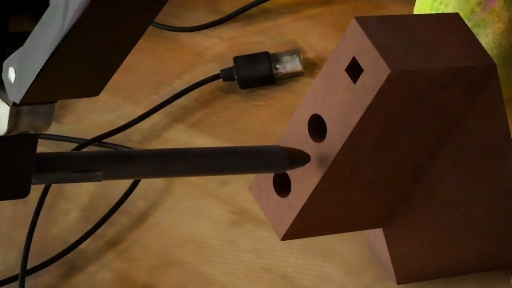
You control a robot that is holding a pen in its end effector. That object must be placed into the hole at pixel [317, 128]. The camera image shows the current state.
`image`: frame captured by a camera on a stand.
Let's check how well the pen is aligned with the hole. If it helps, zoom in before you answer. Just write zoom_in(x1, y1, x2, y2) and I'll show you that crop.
zoom_in(200, 60, 370, 230)
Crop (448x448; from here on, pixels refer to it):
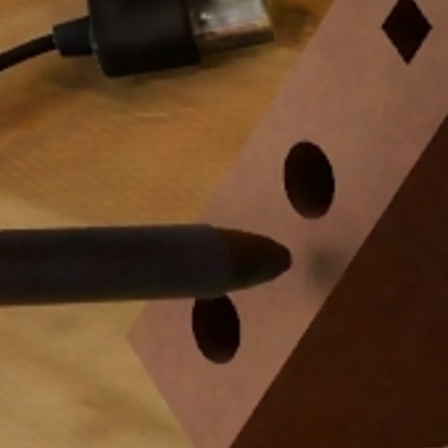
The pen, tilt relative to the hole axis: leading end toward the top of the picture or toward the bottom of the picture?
down
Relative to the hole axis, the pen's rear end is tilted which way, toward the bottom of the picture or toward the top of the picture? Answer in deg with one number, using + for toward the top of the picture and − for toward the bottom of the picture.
3
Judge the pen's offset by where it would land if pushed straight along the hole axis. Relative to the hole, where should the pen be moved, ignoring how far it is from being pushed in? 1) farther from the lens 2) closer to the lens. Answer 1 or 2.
2
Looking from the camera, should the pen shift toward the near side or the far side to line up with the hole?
Near side
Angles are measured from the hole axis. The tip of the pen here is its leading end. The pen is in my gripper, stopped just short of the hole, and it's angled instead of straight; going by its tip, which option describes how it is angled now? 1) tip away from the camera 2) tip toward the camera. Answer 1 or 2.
2
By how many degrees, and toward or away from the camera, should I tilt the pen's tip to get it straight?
3 degrees, away from the camera.
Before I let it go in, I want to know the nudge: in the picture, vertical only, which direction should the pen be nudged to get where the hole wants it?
Up
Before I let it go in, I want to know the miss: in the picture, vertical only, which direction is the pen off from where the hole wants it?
Down
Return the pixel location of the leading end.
[286, 258]
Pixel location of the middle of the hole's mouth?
[308, 180]
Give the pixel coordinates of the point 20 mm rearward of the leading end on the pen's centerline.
[162, 262]
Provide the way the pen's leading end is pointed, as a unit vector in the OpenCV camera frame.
[0.82, -0.02, 0.57]
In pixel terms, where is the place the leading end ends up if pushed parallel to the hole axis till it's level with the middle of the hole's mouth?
[303, 256]
